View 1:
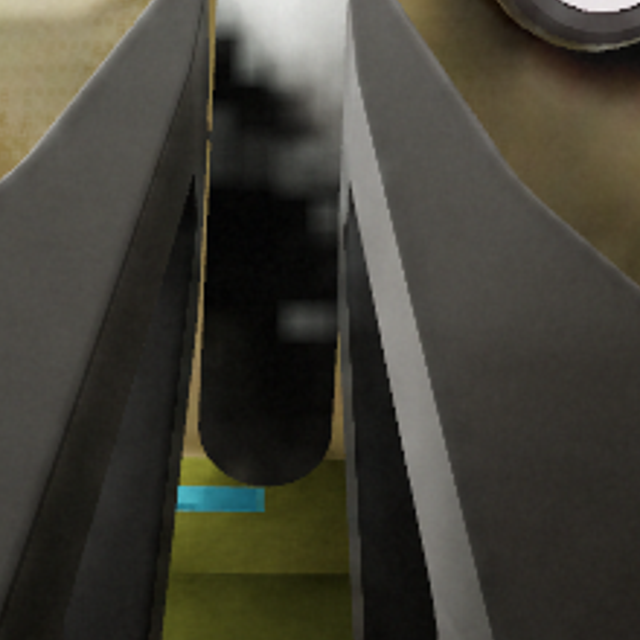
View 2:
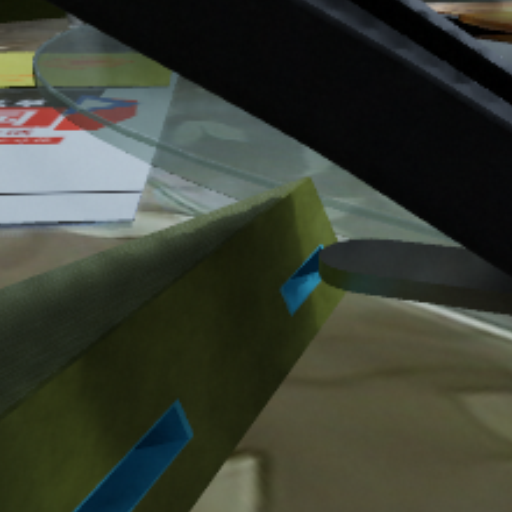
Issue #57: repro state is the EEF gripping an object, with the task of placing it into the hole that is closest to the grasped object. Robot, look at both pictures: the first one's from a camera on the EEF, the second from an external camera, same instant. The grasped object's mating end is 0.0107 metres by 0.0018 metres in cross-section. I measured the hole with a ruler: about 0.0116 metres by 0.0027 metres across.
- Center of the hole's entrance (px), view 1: [187, 498]
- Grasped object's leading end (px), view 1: [263, 482]
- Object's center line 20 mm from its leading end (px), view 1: [273, 254]
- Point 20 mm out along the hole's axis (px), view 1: [184, 327]
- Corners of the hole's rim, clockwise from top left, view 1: [119, 484], [256, 488], [256, 510], [117, 506]
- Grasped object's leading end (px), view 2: [322, 257]
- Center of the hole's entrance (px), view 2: [307, 277]
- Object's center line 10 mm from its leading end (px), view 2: [426, 271]
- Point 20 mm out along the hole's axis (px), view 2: [486, 223]
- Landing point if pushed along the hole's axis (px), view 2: [273, 273]
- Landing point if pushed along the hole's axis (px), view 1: [262, 526]
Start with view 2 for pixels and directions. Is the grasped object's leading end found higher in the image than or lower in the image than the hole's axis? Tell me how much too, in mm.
1.4 mm higher
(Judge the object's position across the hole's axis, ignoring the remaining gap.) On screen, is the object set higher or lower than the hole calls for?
higher
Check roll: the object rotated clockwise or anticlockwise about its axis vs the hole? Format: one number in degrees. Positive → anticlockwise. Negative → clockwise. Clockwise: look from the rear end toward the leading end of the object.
-4
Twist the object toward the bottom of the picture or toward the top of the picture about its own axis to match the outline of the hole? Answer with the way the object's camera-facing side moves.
Down
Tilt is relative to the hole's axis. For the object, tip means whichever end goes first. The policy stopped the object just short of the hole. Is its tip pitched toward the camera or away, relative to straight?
Its tip is pitched toward the camera.
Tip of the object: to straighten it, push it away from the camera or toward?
Away
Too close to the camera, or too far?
Too close.
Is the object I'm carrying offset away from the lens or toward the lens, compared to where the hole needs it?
It's offset toward the lens.
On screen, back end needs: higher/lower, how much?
Higher, 22°
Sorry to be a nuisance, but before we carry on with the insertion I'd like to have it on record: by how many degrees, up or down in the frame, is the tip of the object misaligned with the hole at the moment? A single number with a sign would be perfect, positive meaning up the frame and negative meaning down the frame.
+22°
